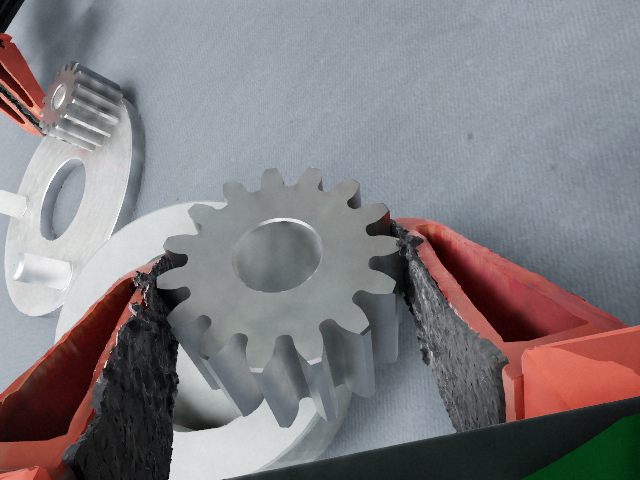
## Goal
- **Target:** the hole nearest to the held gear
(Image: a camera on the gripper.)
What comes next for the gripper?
Swing the held gear's tail end 4° right and 19° down in the image, pivoting on its leading end. Shift the held gear 28.3 mm left and 2.3 mm up in the image. Then guide it straight in.
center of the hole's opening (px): (196, 332)
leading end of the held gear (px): (298, 325)
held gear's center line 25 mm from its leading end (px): (277, 254)
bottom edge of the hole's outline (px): (188, 432)
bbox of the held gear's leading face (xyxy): [199, 244, 400, 426]
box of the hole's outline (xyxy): [103, 244, 289, 432]
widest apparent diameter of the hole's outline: 193 px
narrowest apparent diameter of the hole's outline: 178 px
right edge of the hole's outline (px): (289, 332)
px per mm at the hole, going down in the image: 3.9
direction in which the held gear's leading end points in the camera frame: [0.11, 0.61, 0.78]
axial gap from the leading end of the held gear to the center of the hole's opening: 25.0 mm
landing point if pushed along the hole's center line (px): (306, 341)
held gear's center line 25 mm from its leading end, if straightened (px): (287, 300)
